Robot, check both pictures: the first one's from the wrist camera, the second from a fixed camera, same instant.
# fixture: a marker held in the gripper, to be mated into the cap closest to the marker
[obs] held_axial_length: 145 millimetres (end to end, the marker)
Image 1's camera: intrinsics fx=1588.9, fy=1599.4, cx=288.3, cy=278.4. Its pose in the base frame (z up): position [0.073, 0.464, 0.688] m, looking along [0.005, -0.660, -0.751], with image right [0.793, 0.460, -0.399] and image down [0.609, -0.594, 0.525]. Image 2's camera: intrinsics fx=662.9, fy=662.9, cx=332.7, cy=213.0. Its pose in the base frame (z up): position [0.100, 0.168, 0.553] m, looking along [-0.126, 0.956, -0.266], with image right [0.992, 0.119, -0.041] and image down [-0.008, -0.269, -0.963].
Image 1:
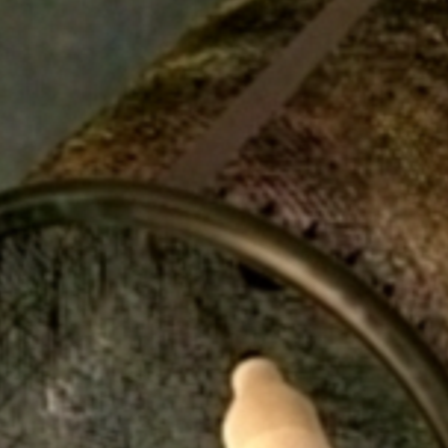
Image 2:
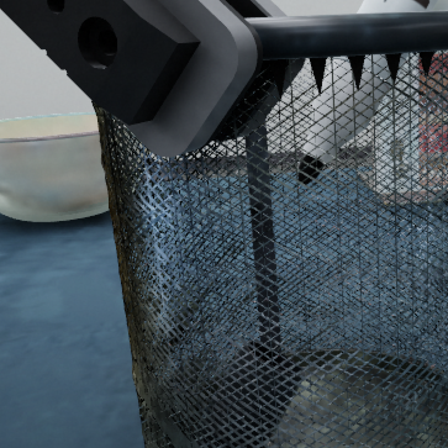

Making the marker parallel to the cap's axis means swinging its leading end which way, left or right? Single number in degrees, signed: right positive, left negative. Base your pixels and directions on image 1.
1
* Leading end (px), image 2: (301, 184)
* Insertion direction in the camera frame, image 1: [-0.18, -0.56, 0.81]

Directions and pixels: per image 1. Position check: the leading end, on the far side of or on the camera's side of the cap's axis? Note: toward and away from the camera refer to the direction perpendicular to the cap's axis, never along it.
Camera's side

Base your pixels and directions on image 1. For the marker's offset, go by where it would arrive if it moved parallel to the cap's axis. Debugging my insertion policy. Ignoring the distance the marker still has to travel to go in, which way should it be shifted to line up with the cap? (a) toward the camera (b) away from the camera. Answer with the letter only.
b
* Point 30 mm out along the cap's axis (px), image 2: (343, 230)
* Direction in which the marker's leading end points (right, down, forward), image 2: [-0.48, 0.88, -0.02]
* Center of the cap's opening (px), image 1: (276, 259)
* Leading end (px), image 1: (248, 352)
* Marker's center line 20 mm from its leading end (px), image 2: (346, 100)
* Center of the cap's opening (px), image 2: (275, 358)
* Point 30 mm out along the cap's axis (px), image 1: (310, 368)
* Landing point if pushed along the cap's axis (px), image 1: (215, 226)
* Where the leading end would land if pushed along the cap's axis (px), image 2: (224, 327)
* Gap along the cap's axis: 34 mm
